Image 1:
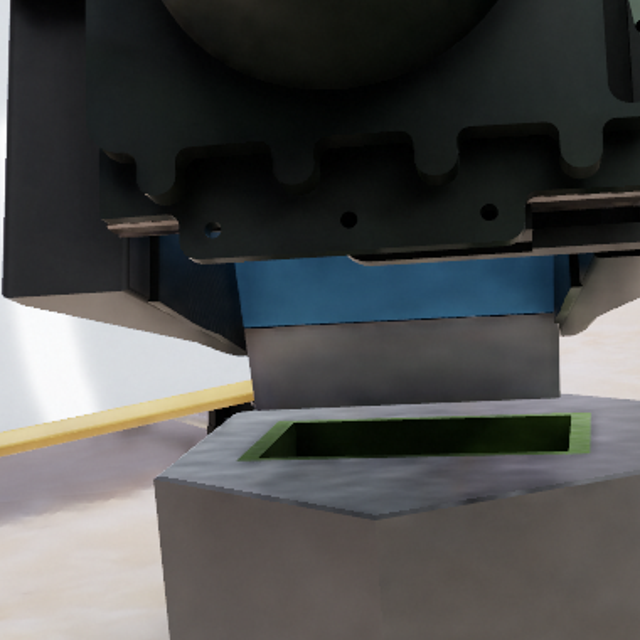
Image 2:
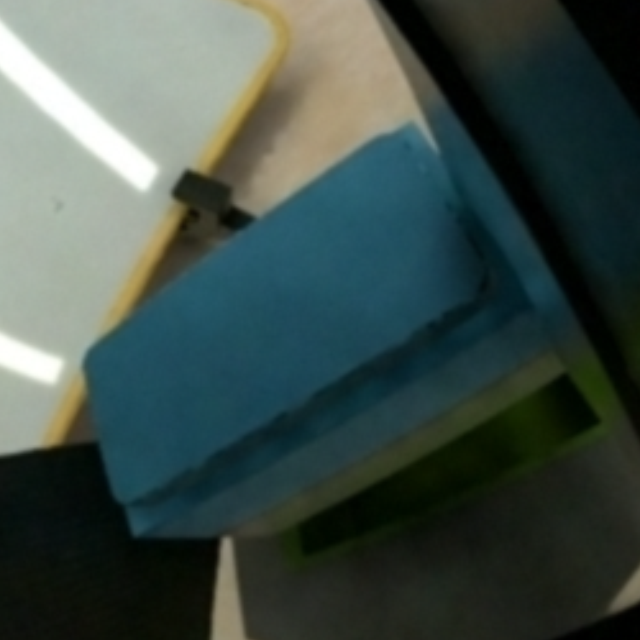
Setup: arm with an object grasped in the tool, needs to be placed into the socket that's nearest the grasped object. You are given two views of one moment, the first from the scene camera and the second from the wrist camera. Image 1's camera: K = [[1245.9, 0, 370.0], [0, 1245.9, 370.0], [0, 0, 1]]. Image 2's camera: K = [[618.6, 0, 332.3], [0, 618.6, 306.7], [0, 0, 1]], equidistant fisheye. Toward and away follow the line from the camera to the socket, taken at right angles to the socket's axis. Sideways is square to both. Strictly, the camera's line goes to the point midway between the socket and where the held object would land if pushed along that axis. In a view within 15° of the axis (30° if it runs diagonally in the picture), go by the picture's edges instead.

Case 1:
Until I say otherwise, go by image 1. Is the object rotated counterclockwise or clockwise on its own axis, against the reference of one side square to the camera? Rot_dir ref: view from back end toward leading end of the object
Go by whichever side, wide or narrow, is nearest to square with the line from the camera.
clockwise
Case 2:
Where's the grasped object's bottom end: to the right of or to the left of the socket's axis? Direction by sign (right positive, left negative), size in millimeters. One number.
-1
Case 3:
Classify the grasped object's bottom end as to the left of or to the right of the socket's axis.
left
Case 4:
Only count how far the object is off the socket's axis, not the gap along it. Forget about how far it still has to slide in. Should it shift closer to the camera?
Yes
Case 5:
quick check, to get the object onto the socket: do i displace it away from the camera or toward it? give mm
toward the camera, 5 mm
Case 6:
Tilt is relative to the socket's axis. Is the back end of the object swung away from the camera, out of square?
No
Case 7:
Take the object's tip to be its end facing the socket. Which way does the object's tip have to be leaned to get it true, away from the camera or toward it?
Toward
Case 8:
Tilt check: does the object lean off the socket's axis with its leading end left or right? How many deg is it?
0.9° right
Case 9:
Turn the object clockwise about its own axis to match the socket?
yes
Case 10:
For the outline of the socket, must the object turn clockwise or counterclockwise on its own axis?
clockwise
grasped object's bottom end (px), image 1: [409, 371]
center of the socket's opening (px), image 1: [420, 435]
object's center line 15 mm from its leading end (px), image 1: [404, 308]
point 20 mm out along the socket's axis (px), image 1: [414, 345]
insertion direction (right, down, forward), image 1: [0.07, 0.98, 0.18]
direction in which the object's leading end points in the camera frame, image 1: [0.09, 0.90, 0.43]
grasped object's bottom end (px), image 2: [375, 387]
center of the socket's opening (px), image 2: [421, 426]
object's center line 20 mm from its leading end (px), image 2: [327, 364]
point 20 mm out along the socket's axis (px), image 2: [373, 387]
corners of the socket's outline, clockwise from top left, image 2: [280, 425], [535, 289], [603, 422], [303, 557]
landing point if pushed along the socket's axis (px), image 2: [406, 413]
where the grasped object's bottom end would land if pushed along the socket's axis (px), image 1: [413, 431]
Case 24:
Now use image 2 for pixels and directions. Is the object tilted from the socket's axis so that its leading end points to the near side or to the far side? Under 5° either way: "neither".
far side
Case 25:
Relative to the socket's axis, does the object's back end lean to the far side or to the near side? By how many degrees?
14.1° to the near side
